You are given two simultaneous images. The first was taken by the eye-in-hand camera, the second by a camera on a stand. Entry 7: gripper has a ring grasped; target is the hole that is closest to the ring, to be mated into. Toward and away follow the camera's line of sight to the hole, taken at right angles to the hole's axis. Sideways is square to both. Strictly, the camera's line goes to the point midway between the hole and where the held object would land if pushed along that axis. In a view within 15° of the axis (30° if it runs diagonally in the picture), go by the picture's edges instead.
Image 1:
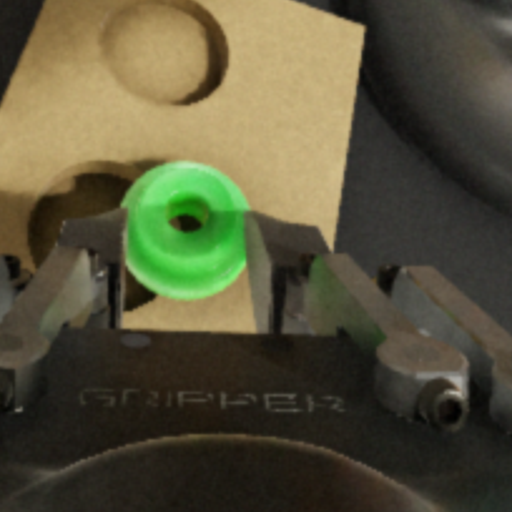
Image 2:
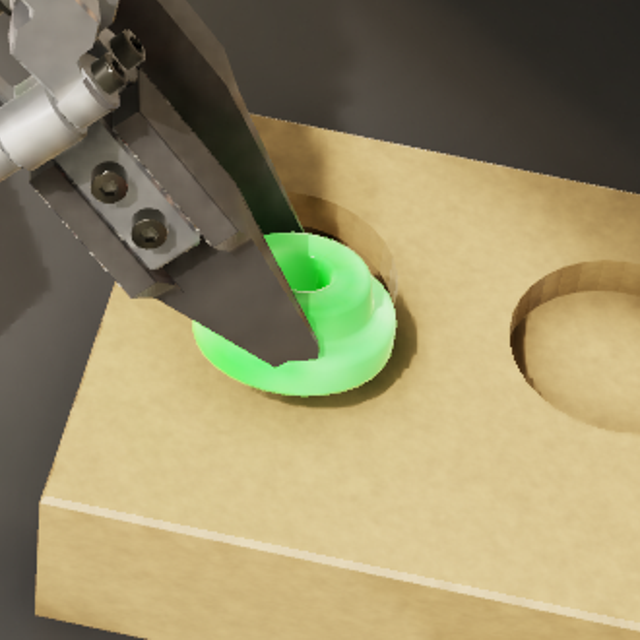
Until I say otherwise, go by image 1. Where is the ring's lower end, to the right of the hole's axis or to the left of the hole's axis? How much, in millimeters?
16.5 mm right

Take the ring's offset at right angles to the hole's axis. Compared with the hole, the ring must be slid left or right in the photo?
Left
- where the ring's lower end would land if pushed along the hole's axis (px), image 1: (179, 241)
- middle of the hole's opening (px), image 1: (105, 233)
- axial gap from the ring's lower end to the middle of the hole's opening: 5.4 mm
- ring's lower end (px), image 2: (292, 336)
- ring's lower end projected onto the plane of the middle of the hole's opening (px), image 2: (289, 357)
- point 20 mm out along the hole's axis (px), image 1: (121, 201)
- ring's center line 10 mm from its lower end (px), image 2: (299, 286)
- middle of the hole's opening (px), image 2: (284, 273)
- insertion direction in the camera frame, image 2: [-0.11, 0.70, 0.71]
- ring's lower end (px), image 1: (184, 233)
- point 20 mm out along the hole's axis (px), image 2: (295, 191)
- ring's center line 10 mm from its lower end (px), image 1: (186, 216)
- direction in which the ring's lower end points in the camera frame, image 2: [-0.14, 0.83, 0.54]

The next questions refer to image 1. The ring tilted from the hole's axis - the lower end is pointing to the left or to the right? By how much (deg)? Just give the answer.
12° right

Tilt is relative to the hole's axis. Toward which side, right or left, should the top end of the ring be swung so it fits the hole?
right

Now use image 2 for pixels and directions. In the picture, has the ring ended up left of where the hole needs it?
No

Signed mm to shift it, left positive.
2.5 mm
